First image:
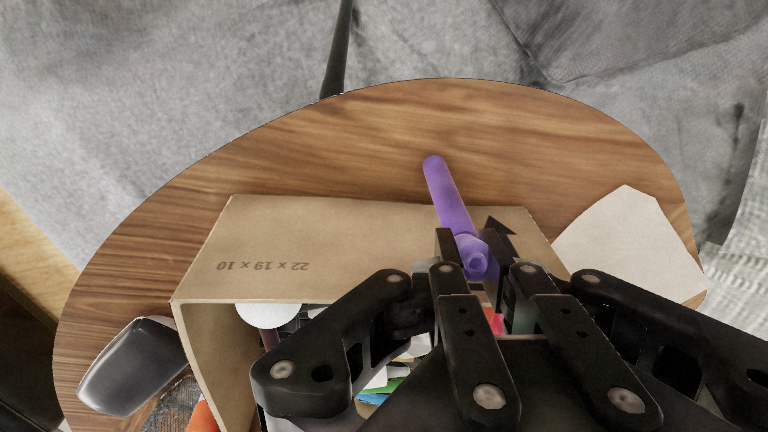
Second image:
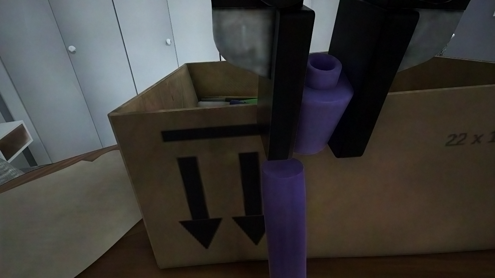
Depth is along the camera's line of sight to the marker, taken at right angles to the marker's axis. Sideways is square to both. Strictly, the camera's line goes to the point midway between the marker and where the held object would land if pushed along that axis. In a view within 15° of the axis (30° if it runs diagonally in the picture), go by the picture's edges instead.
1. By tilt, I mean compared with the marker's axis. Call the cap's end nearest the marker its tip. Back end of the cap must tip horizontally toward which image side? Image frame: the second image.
Left
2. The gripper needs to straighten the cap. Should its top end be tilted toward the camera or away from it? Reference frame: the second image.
away
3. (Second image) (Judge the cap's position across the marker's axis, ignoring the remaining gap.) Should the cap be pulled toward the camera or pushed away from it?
pushed
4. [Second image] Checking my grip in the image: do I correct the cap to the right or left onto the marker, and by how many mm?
Left, 6.5 mm
